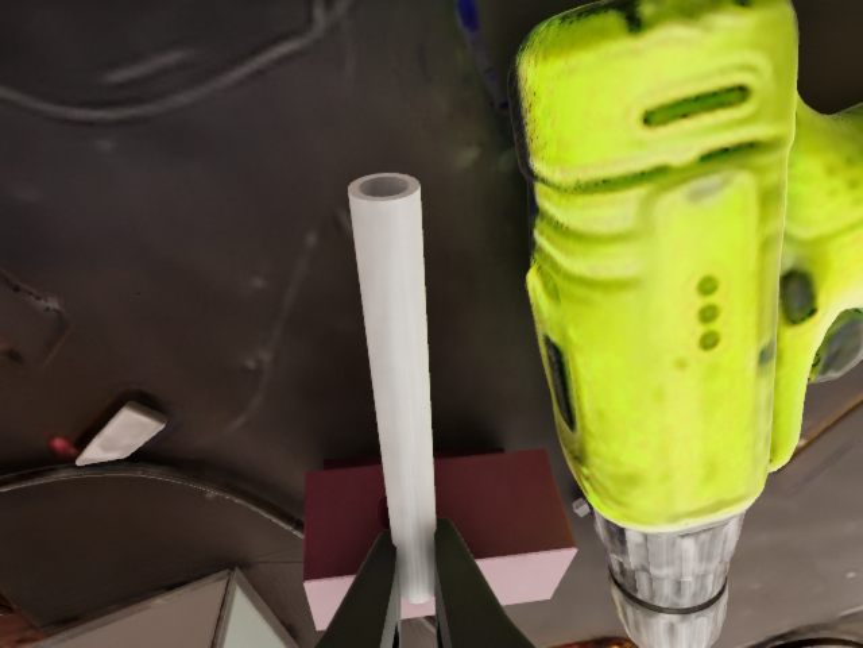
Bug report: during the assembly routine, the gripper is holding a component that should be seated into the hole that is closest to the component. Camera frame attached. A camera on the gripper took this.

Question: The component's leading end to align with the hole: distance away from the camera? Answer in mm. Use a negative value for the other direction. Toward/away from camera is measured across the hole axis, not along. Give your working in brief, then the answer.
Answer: Leading end at (418, 583), hole at (396, 511)
Gap along the axis ≈ 6.1 mm
Pushed straight in, it lands at (417, 595)
Its miss has a component of 82.5 px towards the camera
Scale that way ≈ 4.79 px/mm
Offset = 82.5 / 4.79 = 17.2 mm
=> 17.2

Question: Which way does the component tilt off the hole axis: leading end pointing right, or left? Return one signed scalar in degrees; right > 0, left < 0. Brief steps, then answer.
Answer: Leading end at (418, 583)
50 mm back along its center line: (401, 387)
If it were straight, that would be at (433, 434)
The difference has a component of 34.3 px left
At about 7.57 px/mm, that's 34.3 / 7.57 = 4.5 mm
Its back end leans asin(4.5 / 50) = 5° that way, so its leading end points right
=> 5

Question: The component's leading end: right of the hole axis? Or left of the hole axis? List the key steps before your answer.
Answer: Leading end at (418, 583), hole at (396, 511)
Gap along the axis ≈ 6.1 mm
Pushed straight in, it lands at (417, 595)
Its miss has a component of 24.9 px right
Scale that way ≈ 4.82 px/mm
Offset = 24.9 / 4.82 = 5.2 mm
=> Right

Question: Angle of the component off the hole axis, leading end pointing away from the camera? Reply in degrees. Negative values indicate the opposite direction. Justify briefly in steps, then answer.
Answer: Leading end at (418, 583)
50 mm back along its center line: (401, 387)
If it were straight, that would be at (433, 434)
The difference has a component of 50.0 px away from the camera
At about 6.2 px/mm, that's 50.0 / 6.2 = 8.1 mm
Its back end leans asin(8.1 / 50) = 9° that way, so its leading end points towards the camera
=> -9
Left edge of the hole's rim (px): (375, 510)
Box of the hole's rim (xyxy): [375, 492, 417, 531]
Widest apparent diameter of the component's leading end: 41 px
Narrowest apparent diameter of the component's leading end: 39 px
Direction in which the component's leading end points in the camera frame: [0.03, 0.81, 0.59]
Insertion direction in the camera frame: [-0.05, 0.70, 0.71]
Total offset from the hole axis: 18.0 mm
